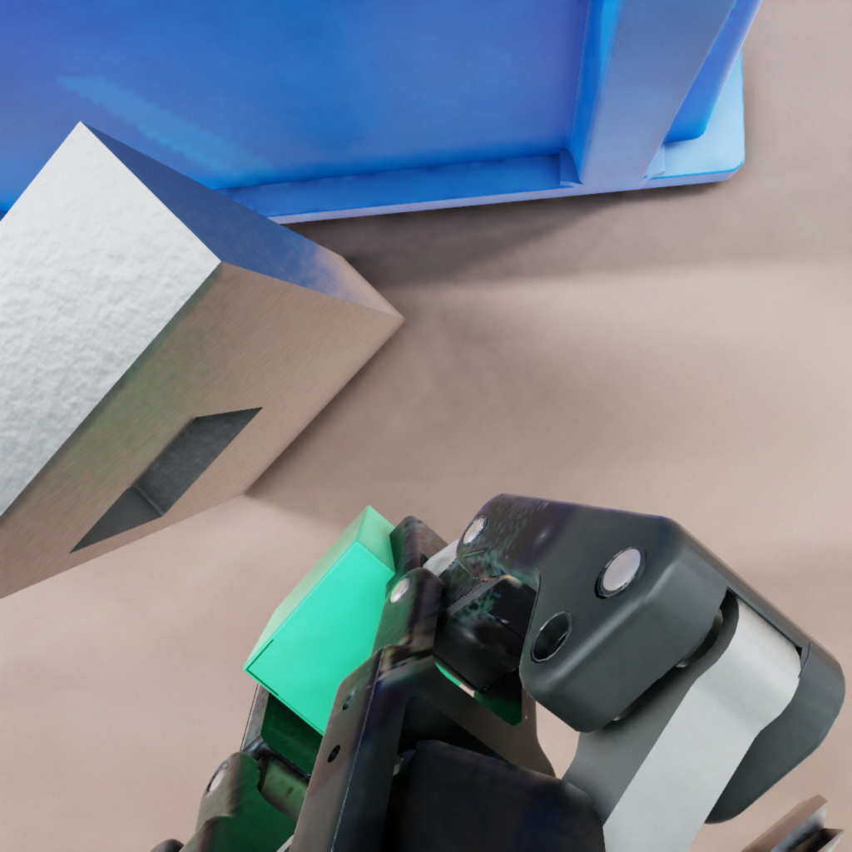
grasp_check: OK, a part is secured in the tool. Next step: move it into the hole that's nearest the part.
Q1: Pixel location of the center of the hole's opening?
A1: (174, 473)
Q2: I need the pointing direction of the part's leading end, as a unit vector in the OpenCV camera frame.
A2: [-0.75, -0.66, -0.07]
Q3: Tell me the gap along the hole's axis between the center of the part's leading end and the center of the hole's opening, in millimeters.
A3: 37.1
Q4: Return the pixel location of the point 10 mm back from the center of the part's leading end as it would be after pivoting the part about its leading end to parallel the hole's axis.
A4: (342, 611)
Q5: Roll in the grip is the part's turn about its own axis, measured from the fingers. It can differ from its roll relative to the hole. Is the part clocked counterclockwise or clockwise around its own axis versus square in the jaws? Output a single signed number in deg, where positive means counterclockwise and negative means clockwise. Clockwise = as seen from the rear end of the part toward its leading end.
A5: -5
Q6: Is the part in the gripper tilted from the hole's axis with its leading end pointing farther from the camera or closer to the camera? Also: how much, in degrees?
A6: 6° closer
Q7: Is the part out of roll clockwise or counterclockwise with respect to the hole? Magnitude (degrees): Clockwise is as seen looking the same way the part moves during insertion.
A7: 6° clockwise
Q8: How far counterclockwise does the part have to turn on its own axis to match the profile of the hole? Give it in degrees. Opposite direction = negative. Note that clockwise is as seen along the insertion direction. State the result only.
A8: 6
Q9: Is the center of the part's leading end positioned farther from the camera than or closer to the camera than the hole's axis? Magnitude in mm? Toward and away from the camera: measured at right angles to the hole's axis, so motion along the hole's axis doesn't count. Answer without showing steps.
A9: 3.1 mm farther
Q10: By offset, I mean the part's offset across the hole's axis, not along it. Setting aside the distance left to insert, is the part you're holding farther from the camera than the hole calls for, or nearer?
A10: Farther
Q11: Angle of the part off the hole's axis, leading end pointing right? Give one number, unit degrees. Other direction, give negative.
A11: -5
